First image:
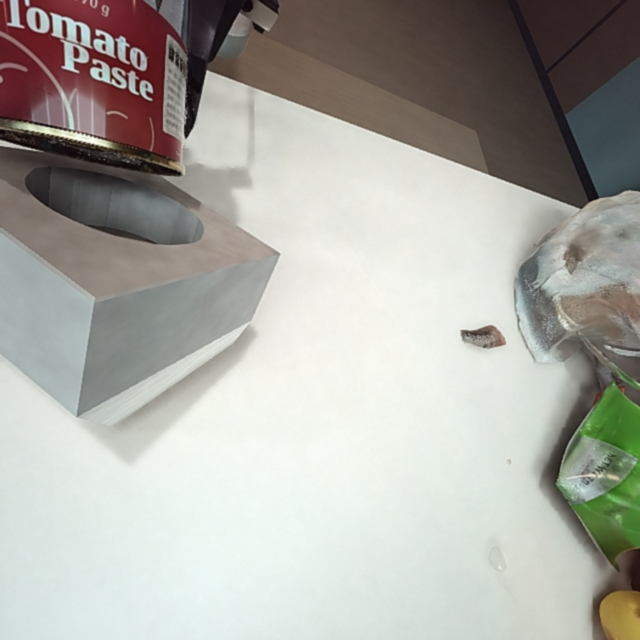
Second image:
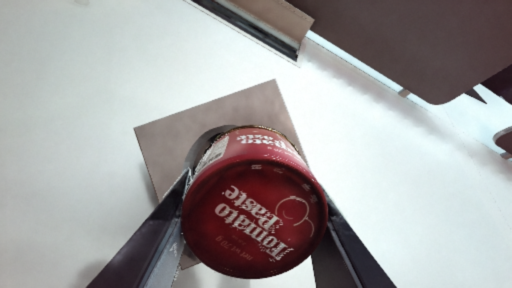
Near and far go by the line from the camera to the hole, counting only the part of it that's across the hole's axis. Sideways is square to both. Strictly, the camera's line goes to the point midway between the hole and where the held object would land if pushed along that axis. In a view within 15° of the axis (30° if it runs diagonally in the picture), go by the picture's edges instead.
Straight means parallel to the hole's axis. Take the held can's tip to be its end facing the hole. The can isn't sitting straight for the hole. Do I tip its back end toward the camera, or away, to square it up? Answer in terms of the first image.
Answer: Toward
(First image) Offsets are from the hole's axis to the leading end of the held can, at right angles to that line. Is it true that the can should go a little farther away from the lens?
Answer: Yes
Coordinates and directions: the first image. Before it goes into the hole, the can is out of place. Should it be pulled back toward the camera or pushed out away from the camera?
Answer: Pushed out
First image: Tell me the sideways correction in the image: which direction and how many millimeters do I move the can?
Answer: Right, 11.0 mm
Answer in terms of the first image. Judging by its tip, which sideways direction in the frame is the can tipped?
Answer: Right
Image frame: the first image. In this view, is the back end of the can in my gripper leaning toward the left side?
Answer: Yes
